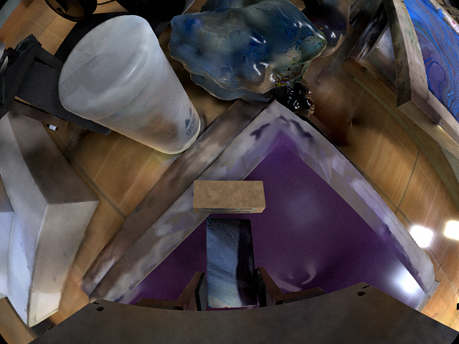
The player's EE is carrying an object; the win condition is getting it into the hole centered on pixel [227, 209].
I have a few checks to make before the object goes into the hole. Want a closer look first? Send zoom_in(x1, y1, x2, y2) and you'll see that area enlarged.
zoom_in(140, 160, 310, 330)
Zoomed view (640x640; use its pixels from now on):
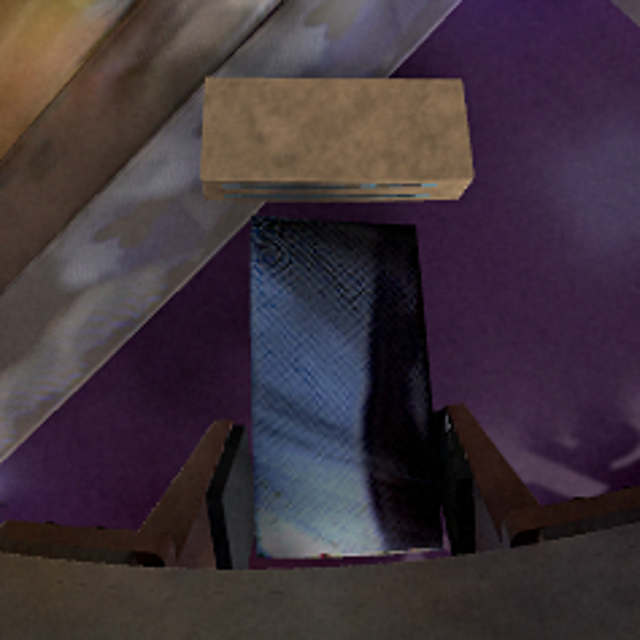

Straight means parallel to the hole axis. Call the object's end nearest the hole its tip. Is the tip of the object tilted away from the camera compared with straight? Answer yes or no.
yes

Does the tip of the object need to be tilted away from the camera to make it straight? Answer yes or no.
no

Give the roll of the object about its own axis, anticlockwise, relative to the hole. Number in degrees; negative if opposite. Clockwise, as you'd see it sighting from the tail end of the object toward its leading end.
-4

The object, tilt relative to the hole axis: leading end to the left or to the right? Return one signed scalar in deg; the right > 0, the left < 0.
-1

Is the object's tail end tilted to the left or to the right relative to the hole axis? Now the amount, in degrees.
1° right

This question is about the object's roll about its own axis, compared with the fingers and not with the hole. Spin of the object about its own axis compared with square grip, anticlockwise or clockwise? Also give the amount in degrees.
11° clockwise

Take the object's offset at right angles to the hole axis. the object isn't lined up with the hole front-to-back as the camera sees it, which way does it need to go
forward, toward the camera

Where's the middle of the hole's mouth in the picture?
(331, 186)

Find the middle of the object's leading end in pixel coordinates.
(334, 219)

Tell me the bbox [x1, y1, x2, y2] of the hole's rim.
[238, 184, 421, 187]

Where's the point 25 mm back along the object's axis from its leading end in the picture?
(338, 305)

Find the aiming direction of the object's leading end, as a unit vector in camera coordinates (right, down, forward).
[-0.05, -0.71, 0.70]

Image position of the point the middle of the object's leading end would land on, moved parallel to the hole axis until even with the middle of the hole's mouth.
(333, 207)

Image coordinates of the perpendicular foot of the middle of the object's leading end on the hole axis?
(331, 199)
